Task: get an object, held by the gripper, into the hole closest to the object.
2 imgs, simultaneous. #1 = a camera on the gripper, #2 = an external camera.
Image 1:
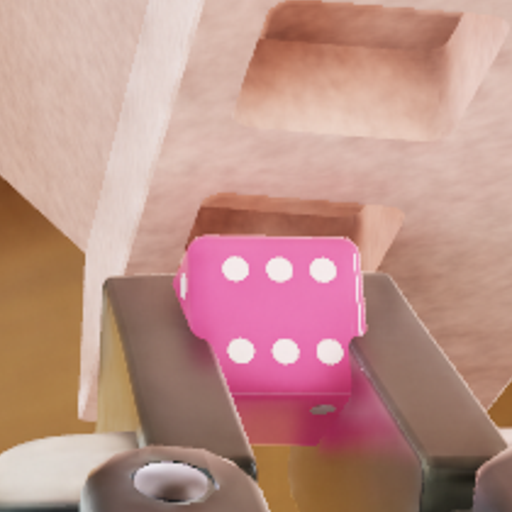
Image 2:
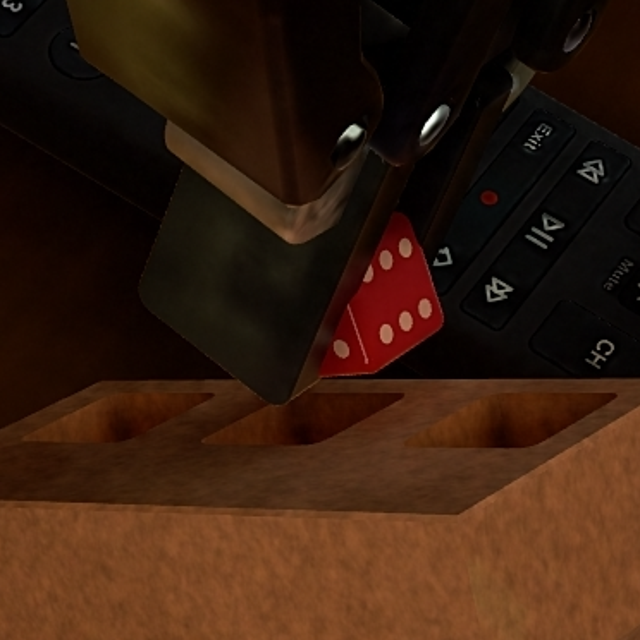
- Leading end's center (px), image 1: [257, 264]
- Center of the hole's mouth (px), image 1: [285, 247]
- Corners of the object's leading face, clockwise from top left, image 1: [189, 228], [362, 230], [319, 297], [159, 295]
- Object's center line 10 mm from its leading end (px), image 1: [265, 376]
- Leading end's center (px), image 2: [366, 355]
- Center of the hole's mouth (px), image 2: [303, 418]
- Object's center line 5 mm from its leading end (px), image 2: [352, 313]
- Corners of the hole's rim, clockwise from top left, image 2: [193, 443], [292, 392], [413, 392], [315, 445]
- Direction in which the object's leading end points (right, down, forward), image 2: [0.31, 0.92, 0.22]
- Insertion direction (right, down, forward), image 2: [0.22, 0.96, 0.20]
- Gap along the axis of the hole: 5.8 mm
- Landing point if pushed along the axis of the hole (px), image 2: [377, 406]
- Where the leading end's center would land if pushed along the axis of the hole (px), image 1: [257, 204]

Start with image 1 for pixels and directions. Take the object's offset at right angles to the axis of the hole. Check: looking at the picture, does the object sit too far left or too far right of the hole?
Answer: Too far left

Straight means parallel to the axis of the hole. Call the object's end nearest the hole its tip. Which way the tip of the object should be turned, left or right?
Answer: It should be turned to the right.

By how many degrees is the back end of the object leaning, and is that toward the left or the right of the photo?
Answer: 4°, toward the right.

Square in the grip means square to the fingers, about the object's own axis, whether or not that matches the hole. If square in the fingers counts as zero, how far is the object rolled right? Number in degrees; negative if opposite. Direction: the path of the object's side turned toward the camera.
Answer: 2

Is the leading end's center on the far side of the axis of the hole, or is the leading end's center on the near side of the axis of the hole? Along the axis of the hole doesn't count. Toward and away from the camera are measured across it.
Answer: Near side

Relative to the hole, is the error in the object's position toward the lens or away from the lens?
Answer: Toward the lens

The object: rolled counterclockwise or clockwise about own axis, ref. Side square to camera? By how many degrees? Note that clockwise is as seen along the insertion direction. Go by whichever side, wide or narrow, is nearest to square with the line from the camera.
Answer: Clockwise, 14 deg

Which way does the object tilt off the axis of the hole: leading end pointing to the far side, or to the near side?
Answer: Near side

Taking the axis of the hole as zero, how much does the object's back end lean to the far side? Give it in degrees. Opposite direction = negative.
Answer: 4
